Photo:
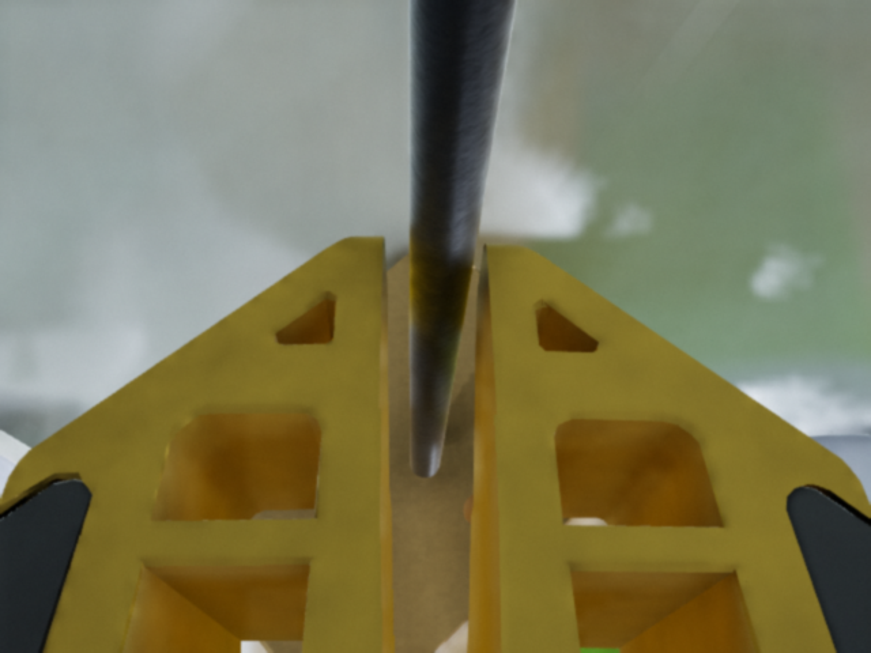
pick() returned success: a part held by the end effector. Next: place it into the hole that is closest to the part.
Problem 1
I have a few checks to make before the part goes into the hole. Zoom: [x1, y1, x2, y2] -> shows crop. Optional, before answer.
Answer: [310, 360, 560, 610]
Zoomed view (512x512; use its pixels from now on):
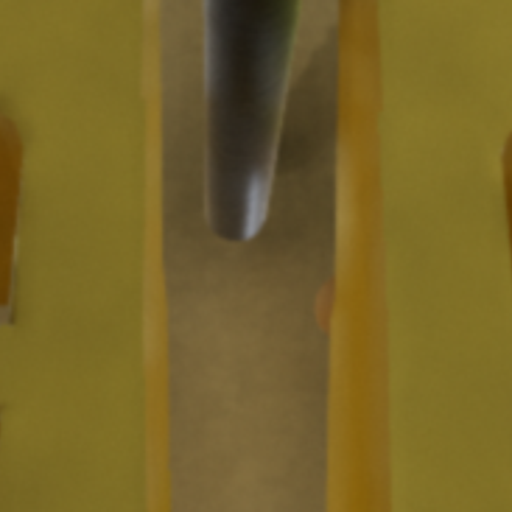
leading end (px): (235, 215)
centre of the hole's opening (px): (353, 307)
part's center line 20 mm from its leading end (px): (242, 125)
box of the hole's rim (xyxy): [314, 269, 391, 345]
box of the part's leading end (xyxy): [204, 185, 266, 245]
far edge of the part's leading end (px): (225, 186)
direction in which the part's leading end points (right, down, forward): [-0.03, 0.41, 0.91]
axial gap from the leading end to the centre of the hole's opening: 0.23 cm
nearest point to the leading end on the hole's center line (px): (350, 298)
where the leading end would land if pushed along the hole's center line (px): (239, 225)

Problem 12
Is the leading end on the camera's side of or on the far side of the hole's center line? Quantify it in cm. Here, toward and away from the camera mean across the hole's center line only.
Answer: 0.86 cm to the far side

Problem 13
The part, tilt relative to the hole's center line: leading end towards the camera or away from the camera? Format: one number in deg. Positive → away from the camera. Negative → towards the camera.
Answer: 4.4

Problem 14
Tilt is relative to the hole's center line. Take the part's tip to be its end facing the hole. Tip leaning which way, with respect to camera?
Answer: Away from the camera.

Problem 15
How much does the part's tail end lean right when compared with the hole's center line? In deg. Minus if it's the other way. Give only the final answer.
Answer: 7.6

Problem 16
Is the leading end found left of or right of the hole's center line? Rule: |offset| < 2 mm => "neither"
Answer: left

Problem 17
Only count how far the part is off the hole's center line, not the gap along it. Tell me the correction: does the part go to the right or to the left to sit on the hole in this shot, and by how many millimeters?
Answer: To the right, 5.7 millimeters
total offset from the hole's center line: 1.03 cm
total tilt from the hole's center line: 8.7 deg
